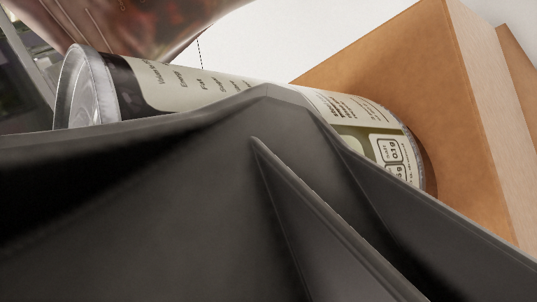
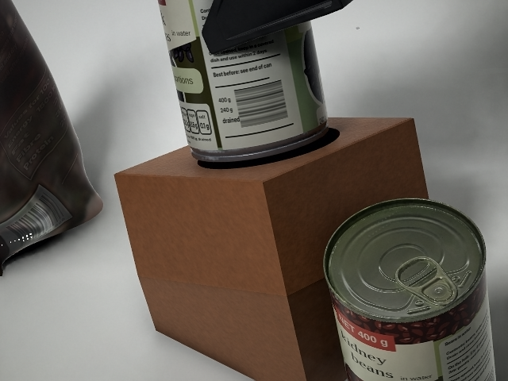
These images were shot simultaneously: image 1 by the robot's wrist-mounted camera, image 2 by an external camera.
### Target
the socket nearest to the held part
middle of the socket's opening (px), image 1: (352, 190)
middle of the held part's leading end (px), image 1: (345, 178)
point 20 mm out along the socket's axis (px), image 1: (322, 192)
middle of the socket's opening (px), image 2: (268, 147)
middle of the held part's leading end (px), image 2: (260, 140)
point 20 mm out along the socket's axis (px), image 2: (260, 109)
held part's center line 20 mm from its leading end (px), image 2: (252, 103)
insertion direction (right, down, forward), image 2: [0.20, 0.95, 0.23]
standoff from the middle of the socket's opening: 3 mm
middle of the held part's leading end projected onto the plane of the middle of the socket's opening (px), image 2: (261, 147)
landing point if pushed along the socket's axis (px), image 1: (350, 178)

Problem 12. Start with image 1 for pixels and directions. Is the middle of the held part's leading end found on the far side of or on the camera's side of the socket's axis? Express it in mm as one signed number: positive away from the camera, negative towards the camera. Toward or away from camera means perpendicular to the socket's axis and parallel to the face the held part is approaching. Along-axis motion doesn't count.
+1

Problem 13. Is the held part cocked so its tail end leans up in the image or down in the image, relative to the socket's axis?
down

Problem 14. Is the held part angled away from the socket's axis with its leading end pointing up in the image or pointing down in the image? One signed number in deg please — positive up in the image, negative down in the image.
+2

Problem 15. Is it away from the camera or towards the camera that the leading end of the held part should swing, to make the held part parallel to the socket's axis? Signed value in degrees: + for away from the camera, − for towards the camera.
0

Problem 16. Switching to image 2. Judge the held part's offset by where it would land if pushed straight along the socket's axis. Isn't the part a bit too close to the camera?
No
